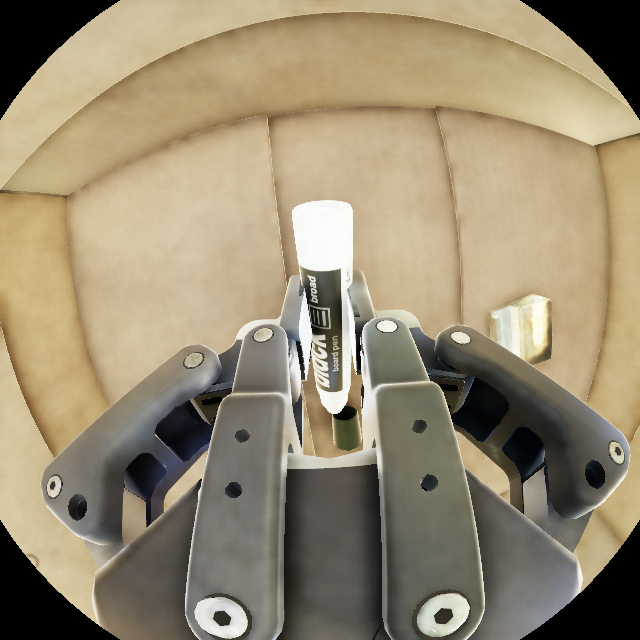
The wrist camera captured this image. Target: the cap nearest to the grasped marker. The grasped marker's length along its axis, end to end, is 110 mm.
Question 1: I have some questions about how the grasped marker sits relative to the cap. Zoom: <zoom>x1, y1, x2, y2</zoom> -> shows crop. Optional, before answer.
<zoom>280, 310, 420, 450</zoom>
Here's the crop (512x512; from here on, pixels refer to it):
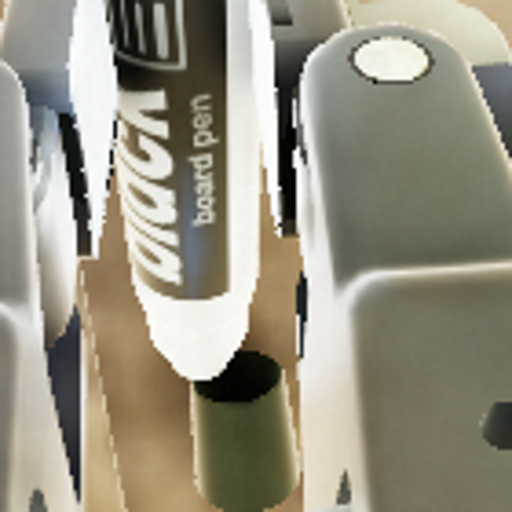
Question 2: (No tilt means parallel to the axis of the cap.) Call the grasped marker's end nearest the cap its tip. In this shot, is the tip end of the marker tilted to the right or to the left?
It's tilted to the left.
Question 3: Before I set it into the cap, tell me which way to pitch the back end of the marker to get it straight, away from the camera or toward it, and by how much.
Away from the camera by 25°
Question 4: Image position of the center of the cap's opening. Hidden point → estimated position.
(236, 377)
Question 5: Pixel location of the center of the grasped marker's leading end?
(199, 358)
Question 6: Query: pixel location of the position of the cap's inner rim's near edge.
(240, 403)
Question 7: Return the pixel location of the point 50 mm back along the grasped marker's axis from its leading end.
(187, 137)
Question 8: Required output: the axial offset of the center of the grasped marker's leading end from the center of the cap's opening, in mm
7 mm
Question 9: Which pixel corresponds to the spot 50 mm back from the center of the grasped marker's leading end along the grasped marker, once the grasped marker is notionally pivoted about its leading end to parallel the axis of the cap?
(158, 54)
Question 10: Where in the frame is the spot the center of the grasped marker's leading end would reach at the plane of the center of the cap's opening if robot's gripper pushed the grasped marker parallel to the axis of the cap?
(204, 392)
